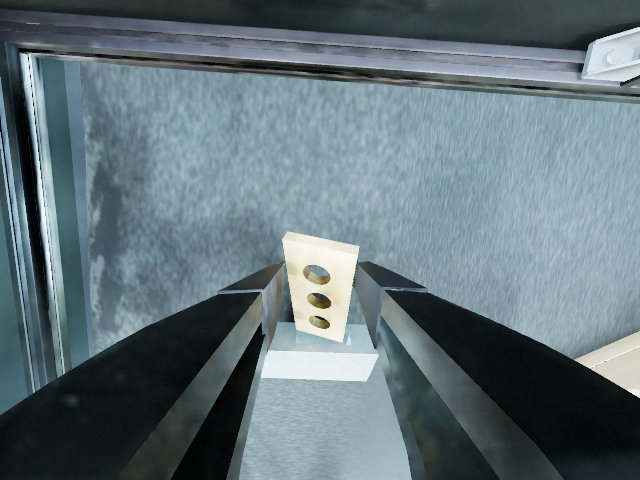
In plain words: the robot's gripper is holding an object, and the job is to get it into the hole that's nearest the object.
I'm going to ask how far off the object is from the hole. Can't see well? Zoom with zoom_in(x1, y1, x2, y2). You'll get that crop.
zoom_in(250, 210, 420, 380)
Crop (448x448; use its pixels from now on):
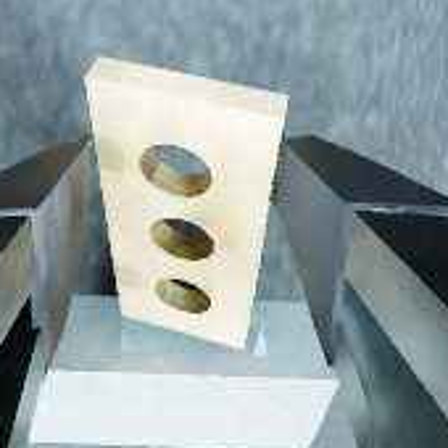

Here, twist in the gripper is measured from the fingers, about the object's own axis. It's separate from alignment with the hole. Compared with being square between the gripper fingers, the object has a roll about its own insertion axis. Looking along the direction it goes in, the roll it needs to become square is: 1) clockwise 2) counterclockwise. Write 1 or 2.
2

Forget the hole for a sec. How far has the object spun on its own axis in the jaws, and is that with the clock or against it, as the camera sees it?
16 degrees with the clock

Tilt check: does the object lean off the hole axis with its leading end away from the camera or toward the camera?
Toward

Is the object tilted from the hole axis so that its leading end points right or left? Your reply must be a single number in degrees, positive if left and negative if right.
0

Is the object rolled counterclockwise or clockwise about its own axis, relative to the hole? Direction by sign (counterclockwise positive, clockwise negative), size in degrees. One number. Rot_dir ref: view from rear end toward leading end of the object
-14

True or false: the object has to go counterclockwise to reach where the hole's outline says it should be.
True.
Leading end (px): (184, 321)
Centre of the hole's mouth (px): (193, 332)
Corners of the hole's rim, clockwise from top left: (124, 310), (263, 314), (265, 355), (119, 350)
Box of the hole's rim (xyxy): [119, 310, 265, 355]
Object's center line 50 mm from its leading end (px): (185, 177)
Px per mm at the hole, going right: 4.3
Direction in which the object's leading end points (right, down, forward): [0.00, 0.76, 0.65]
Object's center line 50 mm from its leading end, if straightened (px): (185, 185)
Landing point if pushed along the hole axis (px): (184, 331)
